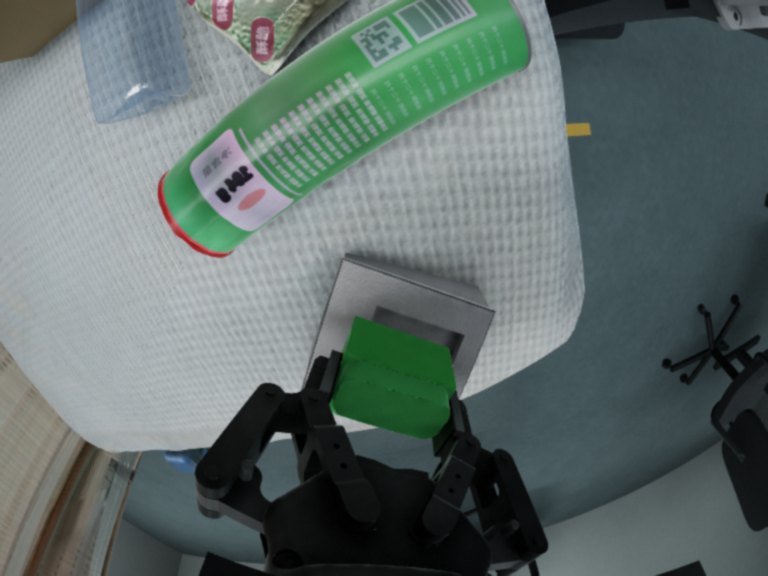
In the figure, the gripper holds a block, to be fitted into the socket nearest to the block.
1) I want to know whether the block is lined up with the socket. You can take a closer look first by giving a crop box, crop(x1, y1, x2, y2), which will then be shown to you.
crop(250, 240, 550, 540)
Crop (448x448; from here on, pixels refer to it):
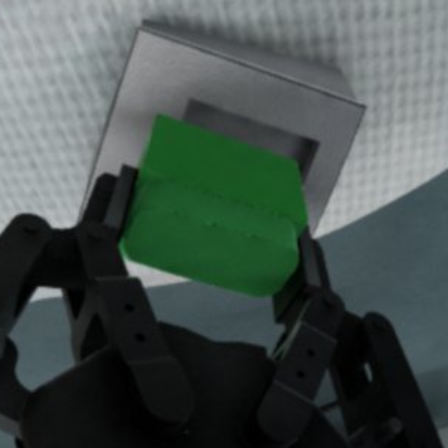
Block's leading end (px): [203, 192]
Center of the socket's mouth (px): [233, 181]
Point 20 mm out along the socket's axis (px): [235, 197]
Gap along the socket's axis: 14.1 mm
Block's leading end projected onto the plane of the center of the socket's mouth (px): [204, 181]
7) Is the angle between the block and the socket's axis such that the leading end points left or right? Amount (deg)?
Right, 2 deg
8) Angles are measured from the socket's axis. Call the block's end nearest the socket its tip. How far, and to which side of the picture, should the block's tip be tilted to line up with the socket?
2° to the left
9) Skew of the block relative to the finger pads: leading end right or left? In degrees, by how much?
0 deg
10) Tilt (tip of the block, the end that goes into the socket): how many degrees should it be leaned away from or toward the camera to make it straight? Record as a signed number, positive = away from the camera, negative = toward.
16°
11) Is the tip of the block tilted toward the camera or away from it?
toward
